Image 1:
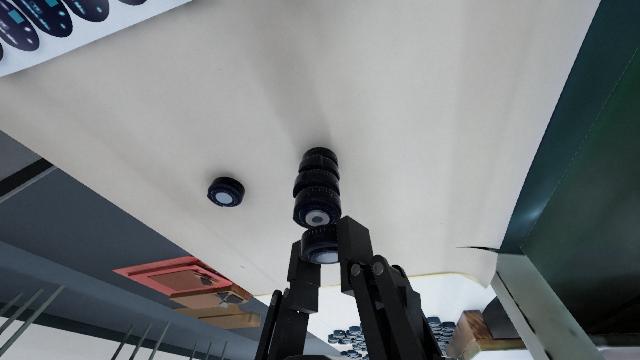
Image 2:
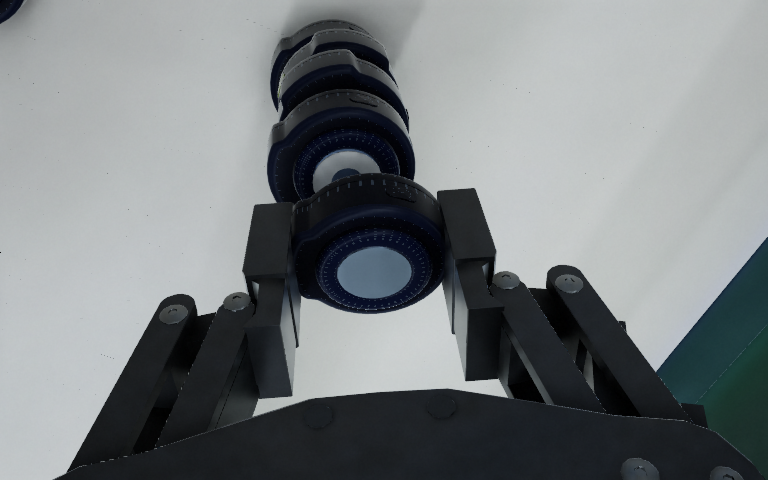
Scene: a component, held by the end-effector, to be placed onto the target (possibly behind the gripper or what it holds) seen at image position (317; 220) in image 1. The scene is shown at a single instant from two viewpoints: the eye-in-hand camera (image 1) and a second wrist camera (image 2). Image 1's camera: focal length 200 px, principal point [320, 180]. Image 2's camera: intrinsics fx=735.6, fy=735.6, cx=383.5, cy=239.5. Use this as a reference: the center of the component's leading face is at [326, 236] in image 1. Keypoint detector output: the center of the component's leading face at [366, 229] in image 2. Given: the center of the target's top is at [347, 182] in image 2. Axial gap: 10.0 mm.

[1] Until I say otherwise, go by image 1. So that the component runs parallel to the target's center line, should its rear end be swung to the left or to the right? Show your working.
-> Leading end at [326, 236]
10 mm back along its center line: [328, 254]
If it were straight, that would be at [326, 253]
The difference has a component of 1.4 px to the right
At about 1.91 px/mm, that's 1.4 / 1.91 = 0.7 mm
Its rear end leans asin(0.7 / 10) = 4° that way, so its leading end points to the left
Final answer: left

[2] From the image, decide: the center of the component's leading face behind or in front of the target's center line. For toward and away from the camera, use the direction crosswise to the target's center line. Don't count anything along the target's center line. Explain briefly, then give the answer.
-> Image 1: leading end at [326, 236], target at [317, 220]
Image 2: leading end at [366, 229], target at [347, 182]
Let g be the gap along the axis, d the offset away from image 1's camera, and s the offset to the right in image 1
s ≈ 5.4 mm
In image 1 it looks 8.9 mm out along the axis: 0.8 g + 0.6 d - 0.02 s = 8.9
In image 2 it looks 2.3 mm across the axis (right is positive): -0.74 d + 0.67 s = 2.3
Solving: g = 9.9 mm, d = 1.8 mm
Final answer: behind

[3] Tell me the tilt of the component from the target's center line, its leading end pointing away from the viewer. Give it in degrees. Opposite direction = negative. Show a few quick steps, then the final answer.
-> Leading end at [326, 236]
10 mm back along its center line: [328, 254]
If it were straight, that would be at [326, 253]
The difference has a component of 1.4 px away from the viewer
At about 0.96 px/mm, that's 1.4 / 0.96 = 1.5 mm
Its rear end leans asin(1.5 / 10) = 9° that way, so its leading end points toward the viewer
Final answer: -9

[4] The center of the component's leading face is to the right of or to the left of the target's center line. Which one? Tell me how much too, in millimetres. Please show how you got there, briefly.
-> Leading end at [326, 236], target at [317, 220]
Gap along the axis ≈ 10.0 mm
Pushed straight on, it lands at [326, 221]
Its miss has a component of 9.1 px to the right
Scale that way ≈ 1.69 px/mm
Offset = 9.1 / 1.69 = 5.4 mm
Final answer: right, 5.4 mm
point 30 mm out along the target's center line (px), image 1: [315, 271]
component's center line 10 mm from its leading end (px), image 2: [369, 265]
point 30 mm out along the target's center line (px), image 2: [360, 272]
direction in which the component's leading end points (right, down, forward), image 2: [-0.07, -0.70, 0.71]
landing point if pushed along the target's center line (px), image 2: [361, 202]

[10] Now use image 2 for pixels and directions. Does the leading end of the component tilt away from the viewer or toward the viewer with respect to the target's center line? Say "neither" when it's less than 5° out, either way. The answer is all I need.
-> toward

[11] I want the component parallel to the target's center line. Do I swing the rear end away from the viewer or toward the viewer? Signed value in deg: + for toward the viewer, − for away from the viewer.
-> 9
